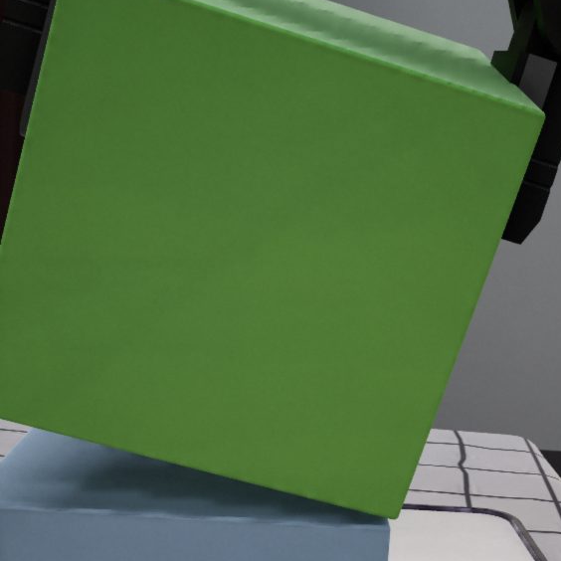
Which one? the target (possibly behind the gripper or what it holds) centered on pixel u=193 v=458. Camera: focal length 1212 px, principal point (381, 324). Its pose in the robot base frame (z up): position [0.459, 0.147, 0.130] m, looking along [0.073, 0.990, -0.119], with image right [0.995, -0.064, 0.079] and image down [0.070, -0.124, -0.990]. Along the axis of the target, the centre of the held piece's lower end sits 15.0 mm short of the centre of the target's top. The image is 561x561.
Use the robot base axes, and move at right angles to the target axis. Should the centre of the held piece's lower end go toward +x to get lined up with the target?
No

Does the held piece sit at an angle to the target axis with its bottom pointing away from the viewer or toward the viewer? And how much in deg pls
14 deg away

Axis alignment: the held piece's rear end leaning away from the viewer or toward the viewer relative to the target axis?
Toward

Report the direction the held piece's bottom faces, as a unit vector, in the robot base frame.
[-0.22, 0.22, -0.95]

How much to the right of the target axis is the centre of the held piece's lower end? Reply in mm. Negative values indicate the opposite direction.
+0.8

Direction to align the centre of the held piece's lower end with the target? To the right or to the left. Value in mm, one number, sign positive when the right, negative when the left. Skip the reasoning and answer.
-0.8

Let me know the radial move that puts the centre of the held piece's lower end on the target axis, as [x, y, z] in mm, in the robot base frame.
[-1.0, 3.4, 0.0]

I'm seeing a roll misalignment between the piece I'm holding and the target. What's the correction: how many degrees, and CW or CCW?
3° CW

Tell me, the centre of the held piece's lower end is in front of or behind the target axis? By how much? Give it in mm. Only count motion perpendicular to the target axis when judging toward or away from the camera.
3.5 mm in front

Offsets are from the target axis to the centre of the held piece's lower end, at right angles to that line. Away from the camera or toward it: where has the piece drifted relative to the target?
Toward it

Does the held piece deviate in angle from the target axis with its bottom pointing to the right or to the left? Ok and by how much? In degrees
12 deg left

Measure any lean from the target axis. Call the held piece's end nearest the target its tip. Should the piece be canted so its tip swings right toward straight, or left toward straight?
Right

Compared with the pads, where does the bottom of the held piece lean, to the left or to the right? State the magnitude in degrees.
0 deg
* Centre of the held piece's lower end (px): (202, 384)
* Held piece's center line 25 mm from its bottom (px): (238, 262)
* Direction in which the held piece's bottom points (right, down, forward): [-0.31, 0.90, 0.31]
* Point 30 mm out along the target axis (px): (203, 302)
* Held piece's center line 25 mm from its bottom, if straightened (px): (210, 251)
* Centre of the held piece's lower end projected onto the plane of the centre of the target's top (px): (197, 463)
